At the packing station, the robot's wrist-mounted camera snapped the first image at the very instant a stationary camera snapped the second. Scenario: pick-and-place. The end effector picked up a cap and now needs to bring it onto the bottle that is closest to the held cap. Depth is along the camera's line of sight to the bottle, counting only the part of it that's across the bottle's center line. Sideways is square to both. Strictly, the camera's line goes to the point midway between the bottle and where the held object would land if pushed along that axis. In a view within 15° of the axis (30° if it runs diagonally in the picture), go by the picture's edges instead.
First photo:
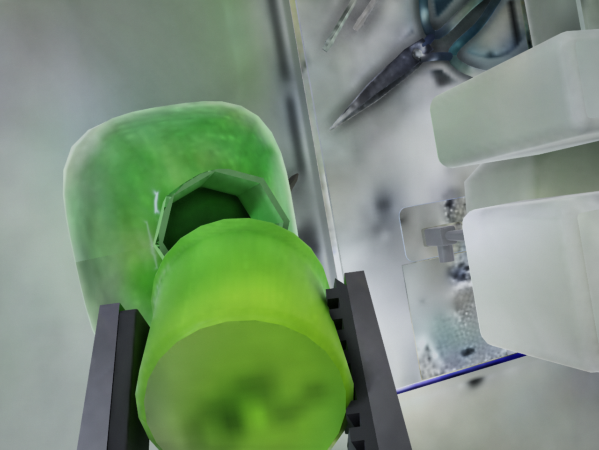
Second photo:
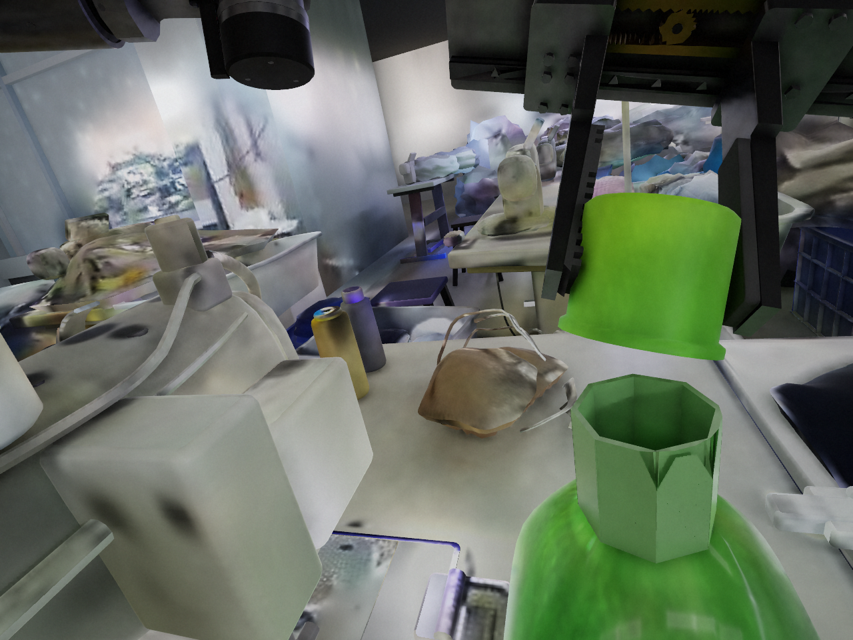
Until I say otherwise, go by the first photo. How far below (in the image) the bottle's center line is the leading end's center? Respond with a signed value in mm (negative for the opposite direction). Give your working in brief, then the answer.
Leading end at (242, 299), bottle at (225, 231)
Gap along the axis ≈ 9.2 mm
Pushed straight on, it lands at (234, 295)
Its miss has a component of 64.0 px down in the image
Scale that way ≈ 4.4 px/mm
Offset = 64.0 / 4.4 = 14.5 mm
Final answer: 14.5
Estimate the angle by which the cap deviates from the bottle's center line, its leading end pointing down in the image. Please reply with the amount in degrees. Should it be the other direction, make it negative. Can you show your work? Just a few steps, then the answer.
Leading end at (242, 299)
30 mm back along its center line: (234, 386)
If it were straight, that would be at (280, 317)
The difference has a component of 69.9 px down in the image
At about 6.44 px/mm, that's 69.9 / 6.44 = 10.9 mm
Its back end leans asin(10.9 / 30) = 21° that way, so its leading end points up in the image
Final answer: -21
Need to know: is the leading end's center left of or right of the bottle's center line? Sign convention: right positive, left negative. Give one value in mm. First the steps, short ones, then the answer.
Leading end at (242, 299), bottle at (225, 231)
Gap along the axis ≈ 9.2 mm
Pushed straight on, it lands at (234, 295)
Its miss has a component of 9.5 px right
Scale that way ≈ 4.35 px/mm
Offset = 9.5 / 4.35 = 2.2 mm
Final answer: 2.2
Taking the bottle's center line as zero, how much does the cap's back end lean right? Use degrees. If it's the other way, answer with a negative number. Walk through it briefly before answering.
Leading end at (242, 299)
30 mm back along its center line: (234, 386)
If it were straight, that would be at (280, 317)
The difference has a component of 41.6 px left
At about 6.23 px/mm, that's 41.6 / 6.23 = 6.7 mm
Its back end leans asin(6.7 / 30) = 13° that way, so its leading end points right
Final answer: -13
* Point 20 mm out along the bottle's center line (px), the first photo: (243, 228)
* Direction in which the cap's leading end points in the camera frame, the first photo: [-0.06, -0.32, 0.95]
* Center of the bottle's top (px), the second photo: (643, 408)
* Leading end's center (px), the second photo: (634, 342)
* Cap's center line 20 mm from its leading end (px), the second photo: (654, 262)
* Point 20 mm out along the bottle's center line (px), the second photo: (641, 327)
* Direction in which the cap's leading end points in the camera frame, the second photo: [-0.18, 0.97, 0.13]
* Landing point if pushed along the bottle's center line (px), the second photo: (634, 375)
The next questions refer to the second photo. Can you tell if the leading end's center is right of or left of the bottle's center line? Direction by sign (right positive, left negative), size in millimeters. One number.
-1.6
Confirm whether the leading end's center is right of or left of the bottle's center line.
Left
